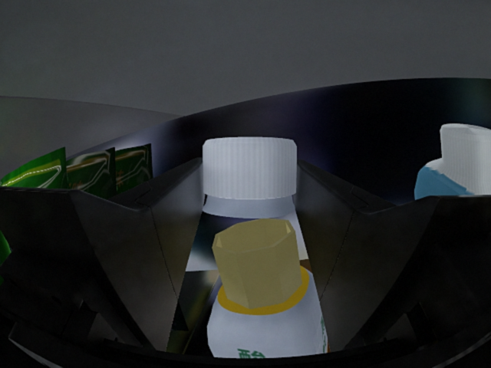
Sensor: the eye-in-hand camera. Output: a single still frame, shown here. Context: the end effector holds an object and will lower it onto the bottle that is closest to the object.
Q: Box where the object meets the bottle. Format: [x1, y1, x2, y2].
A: [140, 140, 340, 340]
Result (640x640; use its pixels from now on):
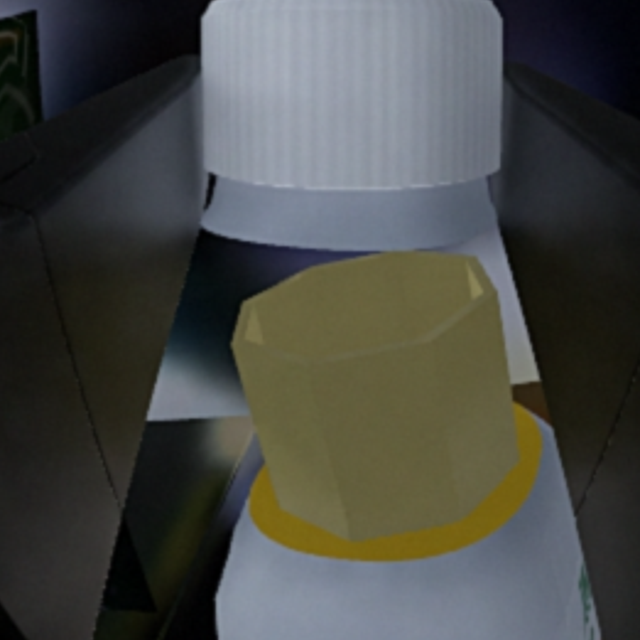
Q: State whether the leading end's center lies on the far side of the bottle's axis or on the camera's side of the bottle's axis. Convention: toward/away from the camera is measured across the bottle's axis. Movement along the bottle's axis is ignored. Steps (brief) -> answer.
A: Leading end at (351, 214), bottle at (362, 298)
Gap along the axis ≈ 6.7 mm
Pushed straight on, it lands at (362, 263)
Its miss has a component of 33.7 px away from the camera
Scale that way ≈ 2.89 px/mm
Offset = 33.7 / 2.89 = 11.7 mm
Final answer: far side
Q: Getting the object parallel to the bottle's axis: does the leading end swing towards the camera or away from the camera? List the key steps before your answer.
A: If it were straight, the object would be seen about 74° from end-on
It's seen about 78° from end-on
Its top leans 78 - 74 = 4° away from the camera, so its leading end points towards the camera
Final answer: away
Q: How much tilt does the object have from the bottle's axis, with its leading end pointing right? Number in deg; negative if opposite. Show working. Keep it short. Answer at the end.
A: Leading end at (351, 214)
20 mm back along its center line: (351, 53)
If it were straight, that would be at (319, 57)
The difference has a component of 32.6 px right
At about 8.17 px/mm, that's 32.6 / 8.17 = 4.0 mm
Its top leans asin(4.0 / 20) = 12° that way, so its leading end points left
Final answer: -12
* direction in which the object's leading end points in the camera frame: [0.00, 0.99, 0.11]
